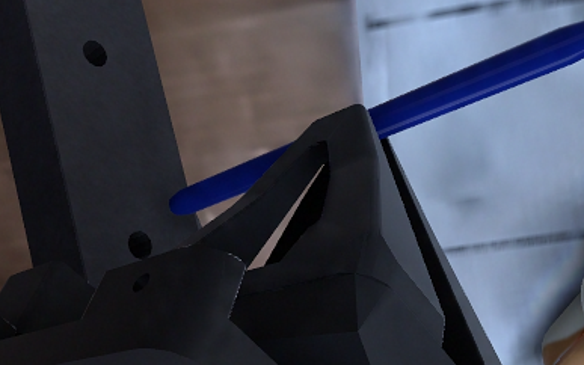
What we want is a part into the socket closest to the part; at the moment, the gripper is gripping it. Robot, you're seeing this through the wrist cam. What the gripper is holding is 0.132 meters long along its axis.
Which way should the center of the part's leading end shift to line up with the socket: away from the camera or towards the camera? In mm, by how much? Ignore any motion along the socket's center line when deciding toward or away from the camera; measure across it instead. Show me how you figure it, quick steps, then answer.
Leading end at x=175, y=205, socket at x=140, y=245
Gap along the axis ≈ 8.3 mm
Pushed straight in, it lands at x=159, y=212
Its miss has a component of 29.3 px away from the camera
Scale that way ≈ 2.52 px/mm
Offset = 29.3 / 2.52 = 11.6 mm
Answer: towards, 11.6 mm
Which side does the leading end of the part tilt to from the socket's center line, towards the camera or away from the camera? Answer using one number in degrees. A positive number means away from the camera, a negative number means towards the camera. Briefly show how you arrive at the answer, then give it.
If it were straight, the part would be seen about 43° from end-on
It's seen about 50° from end-on
Its rear end leans 50 - 43 = 7° away from the camera, so its leading end points towards the camera
Answer: -7
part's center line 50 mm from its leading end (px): x=312, y=149
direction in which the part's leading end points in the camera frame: [-0.74, 0.30, 0.60]
